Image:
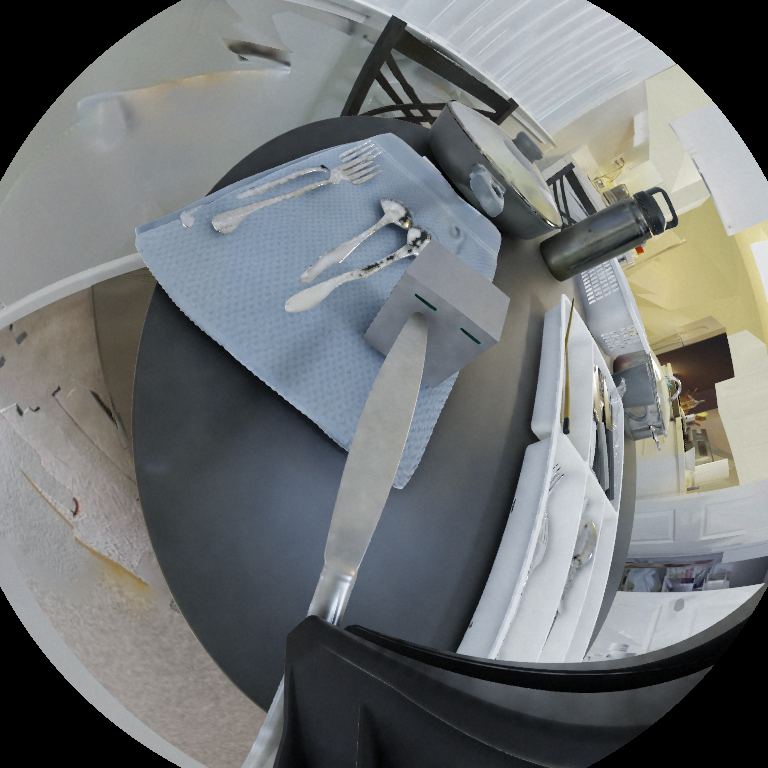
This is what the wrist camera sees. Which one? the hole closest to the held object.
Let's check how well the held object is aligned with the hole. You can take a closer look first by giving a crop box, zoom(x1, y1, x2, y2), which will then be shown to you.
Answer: zoom(360, 270, 460, 370)
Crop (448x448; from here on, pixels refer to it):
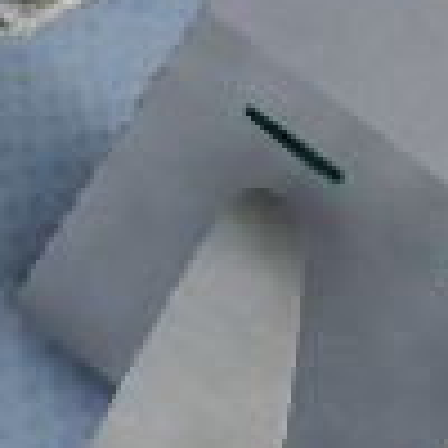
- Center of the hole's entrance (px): (293,145)
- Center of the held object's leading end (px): (273,194)
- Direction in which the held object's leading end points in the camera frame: [0.26, -0.73, 0.63]
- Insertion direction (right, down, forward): [0.44, -0.74, 0.51]
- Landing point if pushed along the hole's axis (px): (282,180)
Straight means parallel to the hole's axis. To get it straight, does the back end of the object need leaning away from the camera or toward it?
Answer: Away from the camera
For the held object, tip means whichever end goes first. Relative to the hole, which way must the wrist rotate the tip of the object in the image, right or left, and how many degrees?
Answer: Right, 8.3 degrees
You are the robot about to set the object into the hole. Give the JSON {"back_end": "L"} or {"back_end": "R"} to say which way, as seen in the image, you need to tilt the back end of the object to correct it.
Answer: {"back_end": "L"}
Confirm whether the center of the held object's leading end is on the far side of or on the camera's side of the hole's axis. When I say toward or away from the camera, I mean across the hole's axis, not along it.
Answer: Far side
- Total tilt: 12.0°
